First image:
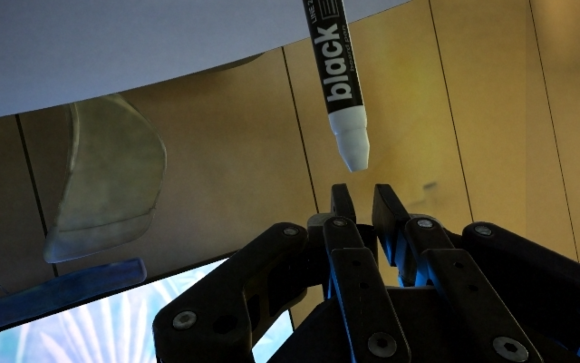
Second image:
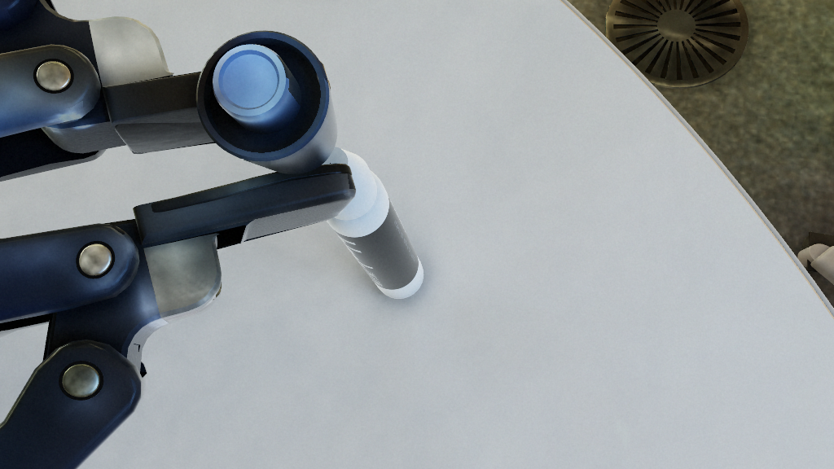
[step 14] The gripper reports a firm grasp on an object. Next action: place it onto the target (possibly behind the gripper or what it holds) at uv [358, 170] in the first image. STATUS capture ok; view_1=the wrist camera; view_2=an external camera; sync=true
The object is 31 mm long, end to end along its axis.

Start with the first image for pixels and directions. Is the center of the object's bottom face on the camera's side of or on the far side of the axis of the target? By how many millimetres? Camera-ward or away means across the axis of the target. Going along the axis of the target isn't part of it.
camera's side, 2 mm
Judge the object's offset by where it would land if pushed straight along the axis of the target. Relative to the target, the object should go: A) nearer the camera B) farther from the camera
B
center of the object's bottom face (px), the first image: [360, 227]
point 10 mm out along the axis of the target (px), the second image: [318, 144]
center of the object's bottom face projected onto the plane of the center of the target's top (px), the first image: [348, 172]
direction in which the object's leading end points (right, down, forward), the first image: [0.02, -1.00, -0.09]
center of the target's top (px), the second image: [330, 163]
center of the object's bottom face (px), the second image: [295, 132]
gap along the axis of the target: 26 mm
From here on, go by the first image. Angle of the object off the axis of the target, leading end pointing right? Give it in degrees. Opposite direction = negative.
14
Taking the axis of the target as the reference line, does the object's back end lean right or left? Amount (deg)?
left, 14 degrees
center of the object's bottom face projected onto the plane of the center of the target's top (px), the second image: [330, 185]
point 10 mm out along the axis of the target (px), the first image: [363, 190]
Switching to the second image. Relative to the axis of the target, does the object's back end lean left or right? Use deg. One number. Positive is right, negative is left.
6
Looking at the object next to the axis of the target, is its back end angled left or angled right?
right
